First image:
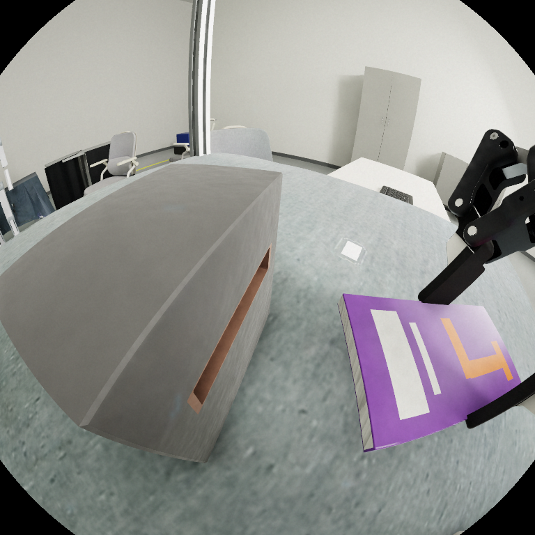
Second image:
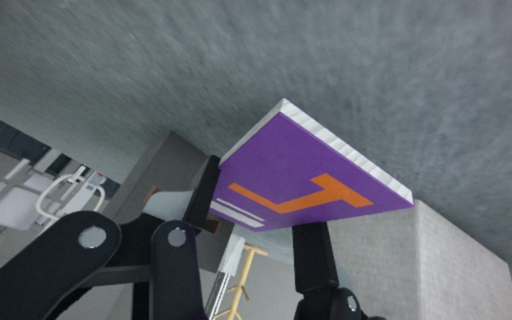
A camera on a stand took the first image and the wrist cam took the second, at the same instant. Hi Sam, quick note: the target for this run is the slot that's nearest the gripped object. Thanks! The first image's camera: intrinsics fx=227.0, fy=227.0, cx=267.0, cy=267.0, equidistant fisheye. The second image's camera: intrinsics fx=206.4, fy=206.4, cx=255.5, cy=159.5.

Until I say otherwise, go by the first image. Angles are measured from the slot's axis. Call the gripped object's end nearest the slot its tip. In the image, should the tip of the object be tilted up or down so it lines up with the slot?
up
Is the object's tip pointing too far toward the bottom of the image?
Yes
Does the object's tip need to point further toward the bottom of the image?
No
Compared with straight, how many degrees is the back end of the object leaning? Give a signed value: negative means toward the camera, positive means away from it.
+14°
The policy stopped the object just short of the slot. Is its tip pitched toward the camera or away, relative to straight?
Its tip is pitched toward the camera.
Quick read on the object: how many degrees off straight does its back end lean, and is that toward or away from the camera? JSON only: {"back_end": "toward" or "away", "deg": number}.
{"back_end": "away", "deg": 14}
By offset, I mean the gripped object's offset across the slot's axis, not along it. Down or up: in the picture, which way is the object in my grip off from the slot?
down
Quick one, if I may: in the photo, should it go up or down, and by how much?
Up, 7.6 mm
